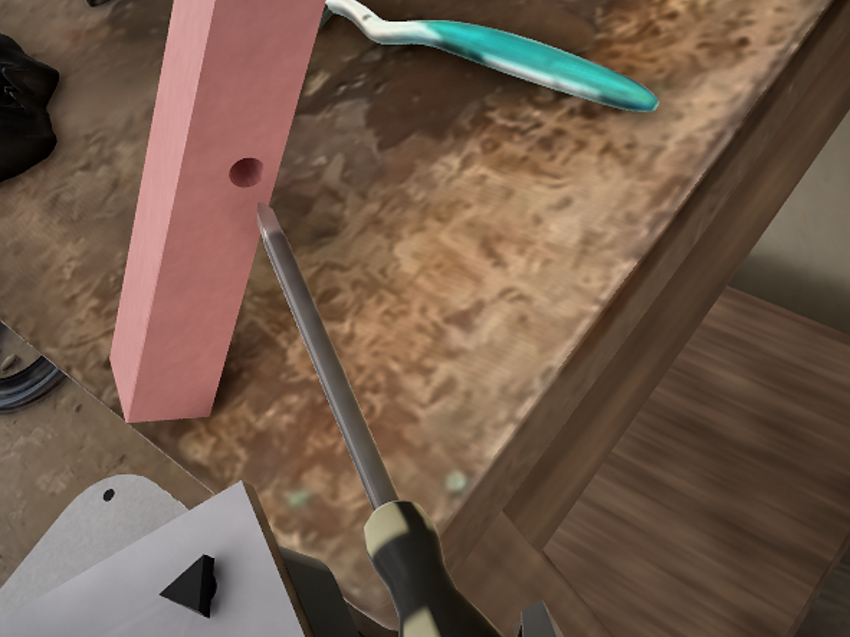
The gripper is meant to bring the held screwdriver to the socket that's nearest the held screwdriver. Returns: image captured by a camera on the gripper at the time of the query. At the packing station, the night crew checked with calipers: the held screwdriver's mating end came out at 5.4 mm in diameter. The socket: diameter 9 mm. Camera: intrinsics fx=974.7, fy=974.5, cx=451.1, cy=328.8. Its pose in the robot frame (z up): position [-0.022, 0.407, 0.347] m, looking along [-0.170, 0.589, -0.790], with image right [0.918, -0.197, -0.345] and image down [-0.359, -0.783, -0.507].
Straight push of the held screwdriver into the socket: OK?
Not yet. Move the held screwdriver 3.2 mm towards the camera. Then slide it straight in.
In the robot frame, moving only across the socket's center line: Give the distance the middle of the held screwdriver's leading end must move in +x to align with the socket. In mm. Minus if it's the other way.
+1.0
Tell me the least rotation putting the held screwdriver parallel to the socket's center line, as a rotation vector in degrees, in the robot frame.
[-1, 0, 1]
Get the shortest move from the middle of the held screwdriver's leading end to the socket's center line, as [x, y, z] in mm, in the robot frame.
[1.0, 0.2, 3.1]
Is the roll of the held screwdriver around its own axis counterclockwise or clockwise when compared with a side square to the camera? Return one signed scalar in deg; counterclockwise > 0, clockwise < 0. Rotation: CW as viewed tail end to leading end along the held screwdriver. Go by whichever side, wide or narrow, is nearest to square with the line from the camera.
-17
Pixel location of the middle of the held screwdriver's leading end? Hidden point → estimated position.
(259, 203)
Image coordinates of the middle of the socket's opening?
(247, 172)
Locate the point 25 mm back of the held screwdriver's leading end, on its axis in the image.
(288, 272)
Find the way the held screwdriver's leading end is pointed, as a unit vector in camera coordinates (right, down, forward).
[-0.38, -0.71, 0.60]
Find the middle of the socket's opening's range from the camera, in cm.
24.7 cm
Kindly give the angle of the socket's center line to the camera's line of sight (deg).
39
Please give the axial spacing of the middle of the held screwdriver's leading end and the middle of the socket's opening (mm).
8.5
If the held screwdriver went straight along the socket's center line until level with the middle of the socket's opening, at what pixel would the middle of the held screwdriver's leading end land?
(250, 182)
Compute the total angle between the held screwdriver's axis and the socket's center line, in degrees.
2
